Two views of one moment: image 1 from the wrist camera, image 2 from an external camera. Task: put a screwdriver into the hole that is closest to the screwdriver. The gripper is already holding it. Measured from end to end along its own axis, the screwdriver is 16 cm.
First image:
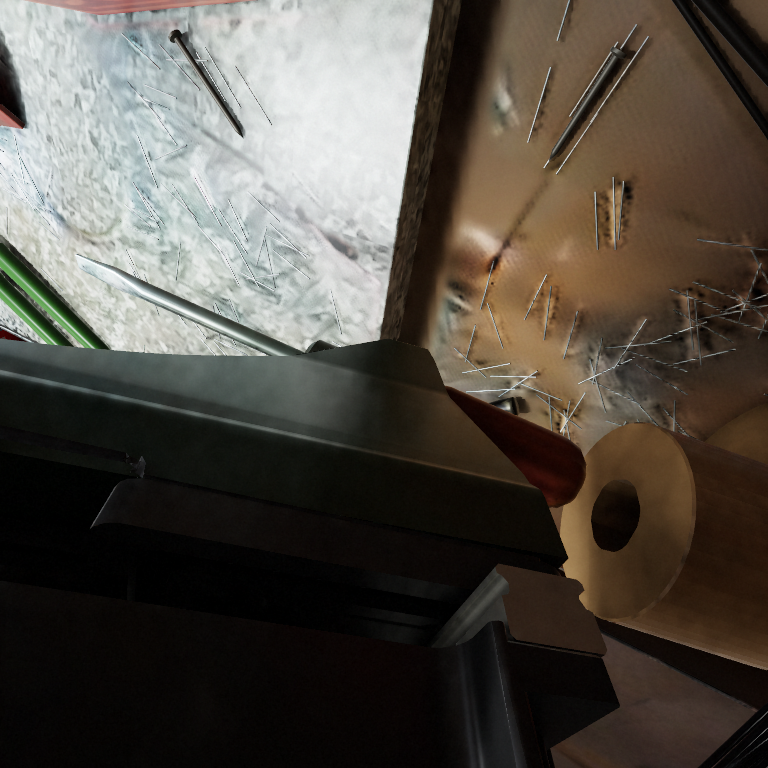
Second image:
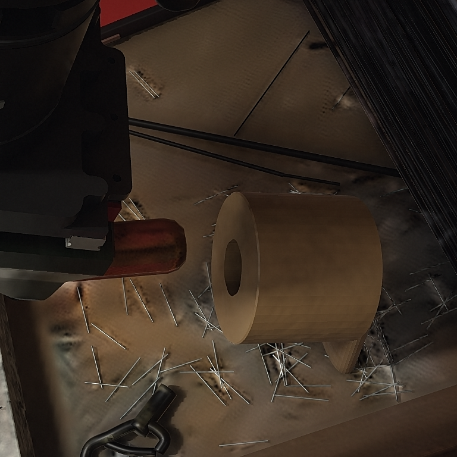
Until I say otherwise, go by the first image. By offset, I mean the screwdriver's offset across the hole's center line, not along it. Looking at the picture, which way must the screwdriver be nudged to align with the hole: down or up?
Down

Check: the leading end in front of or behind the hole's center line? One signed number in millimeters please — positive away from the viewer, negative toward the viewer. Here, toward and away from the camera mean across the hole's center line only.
-7

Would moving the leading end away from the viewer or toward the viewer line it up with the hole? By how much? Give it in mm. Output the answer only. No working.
7 mm away

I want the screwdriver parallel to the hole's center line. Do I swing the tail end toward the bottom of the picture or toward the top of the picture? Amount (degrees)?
5.7° down

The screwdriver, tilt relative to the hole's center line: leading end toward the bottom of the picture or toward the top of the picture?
down

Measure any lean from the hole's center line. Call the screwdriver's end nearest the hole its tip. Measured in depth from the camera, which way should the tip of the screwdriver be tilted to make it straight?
Away from the camera

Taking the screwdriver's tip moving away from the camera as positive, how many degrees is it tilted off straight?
-8.2°
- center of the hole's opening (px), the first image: (613, 514)
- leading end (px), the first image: (577, 483)
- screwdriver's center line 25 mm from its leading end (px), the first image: (493, 445)
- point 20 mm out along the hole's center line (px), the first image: (551, 493)
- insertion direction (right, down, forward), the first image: [0.94, 0.32, 0.08]
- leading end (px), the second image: (186, 244)
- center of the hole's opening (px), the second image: (232, 267)
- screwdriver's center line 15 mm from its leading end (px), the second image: (146, 247)
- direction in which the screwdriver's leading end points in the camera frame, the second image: [0.98, -0.08, 0.16]
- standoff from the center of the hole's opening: 18 mm
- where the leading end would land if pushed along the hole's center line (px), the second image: (231, 244)
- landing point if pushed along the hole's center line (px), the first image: (634, 502)

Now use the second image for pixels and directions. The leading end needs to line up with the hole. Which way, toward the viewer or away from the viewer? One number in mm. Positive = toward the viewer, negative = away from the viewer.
2

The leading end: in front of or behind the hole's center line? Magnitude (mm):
2 mm behind
